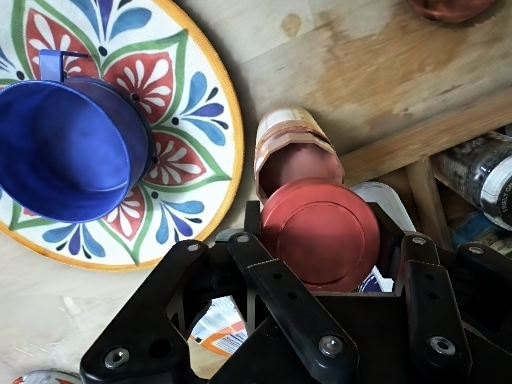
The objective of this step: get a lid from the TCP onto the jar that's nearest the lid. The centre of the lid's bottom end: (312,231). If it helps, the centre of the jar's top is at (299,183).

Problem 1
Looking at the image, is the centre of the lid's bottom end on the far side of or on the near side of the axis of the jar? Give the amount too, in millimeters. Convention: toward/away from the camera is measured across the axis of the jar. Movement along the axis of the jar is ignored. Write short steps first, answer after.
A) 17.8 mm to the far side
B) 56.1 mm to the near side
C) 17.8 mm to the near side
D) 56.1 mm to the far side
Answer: Leading end at (312,231), jar at (299,183)
Gap along the axis ≈ 22.6 mm
Pushed straight on, it lands at (306,211)
Its miss has a component of 28.6 px to the far side
Scale that way ≈ 1.61 px/mm
Offset = 28.6 / 1.61 = 17.8 mm
Final answer: A
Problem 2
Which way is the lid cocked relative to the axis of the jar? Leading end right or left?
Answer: Left
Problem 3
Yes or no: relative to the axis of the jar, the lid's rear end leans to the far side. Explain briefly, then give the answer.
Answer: Leading end at (312,231)
20 mm back along its center line: (321,244)
If it were straight, that would be at (319,254)
The difference has a component of 8.2 px to the near side
At about 1.88 px/mm, that's 8.2 / 1.88 = 4.4 mm
Its rear end leans asin(4.4 / 20) = 13° that way, so its leading end points to the far side
Final answer: No
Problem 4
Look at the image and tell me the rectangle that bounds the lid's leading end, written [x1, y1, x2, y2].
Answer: [257, 176, 367, 283]
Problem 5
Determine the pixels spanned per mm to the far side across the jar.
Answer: 1.7
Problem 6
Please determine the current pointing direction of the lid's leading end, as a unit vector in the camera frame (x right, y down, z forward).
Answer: [-0.01, -0.17, 0.99]
